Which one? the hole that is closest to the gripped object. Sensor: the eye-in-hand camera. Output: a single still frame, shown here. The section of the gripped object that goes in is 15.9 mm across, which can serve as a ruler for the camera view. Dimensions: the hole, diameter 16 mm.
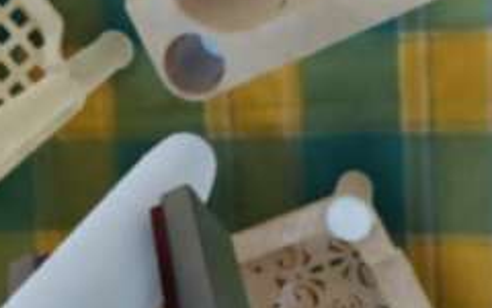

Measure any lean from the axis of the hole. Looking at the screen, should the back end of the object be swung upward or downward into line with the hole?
downward
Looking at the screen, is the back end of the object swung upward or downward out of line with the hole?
upward
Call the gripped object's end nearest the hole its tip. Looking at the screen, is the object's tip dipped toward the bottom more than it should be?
Yes
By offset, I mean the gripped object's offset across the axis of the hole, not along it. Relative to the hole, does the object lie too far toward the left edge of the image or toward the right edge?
It lies too far toward the right edge.
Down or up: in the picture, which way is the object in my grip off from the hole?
down
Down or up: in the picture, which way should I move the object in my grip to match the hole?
up
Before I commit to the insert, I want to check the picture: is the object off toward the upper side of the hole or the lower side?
It's off toward the lower side in the picture.
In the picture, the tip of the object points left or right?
left
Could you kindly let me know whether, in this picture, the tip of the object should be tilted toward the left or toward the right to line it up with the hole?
The tip should be tilted toward the right.
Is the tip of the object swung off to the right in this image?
No.
